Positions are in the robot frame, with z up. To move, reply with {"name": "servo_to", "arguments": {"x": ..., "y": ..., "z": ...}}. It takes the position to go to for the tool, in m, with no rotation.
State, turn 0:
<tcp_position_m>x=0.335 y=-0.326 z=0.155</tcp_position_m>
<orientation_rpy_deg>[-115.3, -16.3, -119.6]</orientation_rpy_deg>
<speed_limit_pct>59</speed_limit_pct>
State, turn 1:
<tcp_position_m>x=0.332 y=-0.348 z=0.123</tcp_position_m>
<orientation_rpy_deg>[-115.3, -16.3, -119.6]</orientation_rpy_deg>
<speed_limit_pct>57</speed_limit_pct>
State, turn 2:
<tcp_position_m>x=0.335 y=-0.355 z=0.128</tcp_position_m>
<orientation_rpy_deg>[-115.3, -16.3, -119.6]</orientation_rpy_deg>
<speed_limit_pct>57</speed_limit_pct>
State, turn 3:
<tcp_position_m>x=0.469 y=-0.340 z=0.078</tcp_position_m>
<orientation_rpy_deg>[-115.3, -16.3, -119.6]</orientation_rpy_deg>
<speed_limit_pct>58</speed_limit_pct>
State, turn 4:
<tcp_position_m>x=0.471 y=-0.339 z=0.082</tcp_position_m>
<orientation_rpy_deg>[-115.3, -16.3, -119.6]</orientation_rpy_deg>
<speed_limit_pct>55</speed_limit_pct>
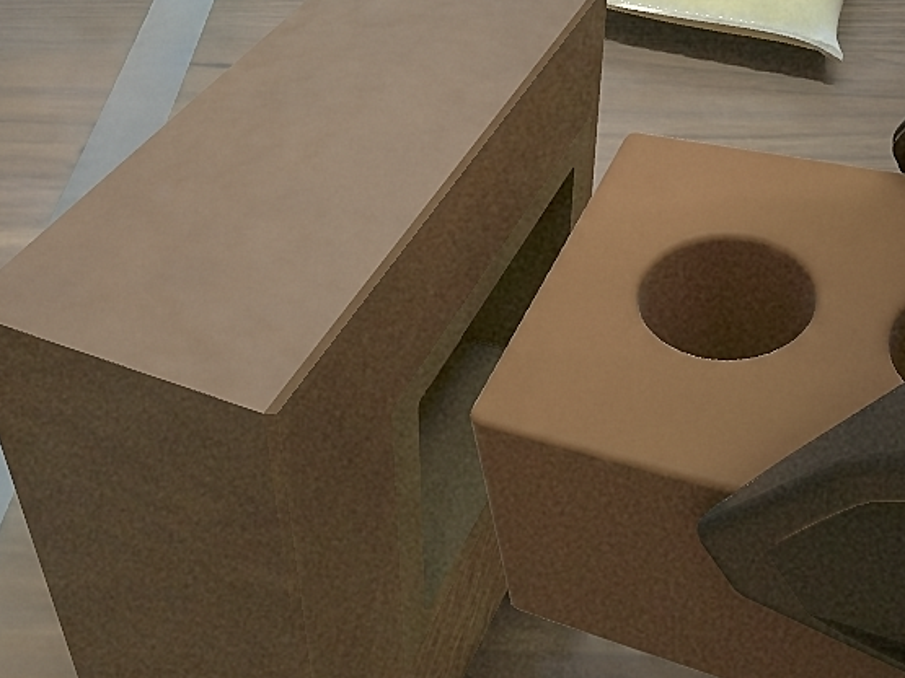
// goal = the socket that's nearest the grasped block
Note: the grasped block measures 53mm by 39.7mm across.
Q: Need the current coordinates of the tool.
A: x=0.471 y=-0.339 z=0.082
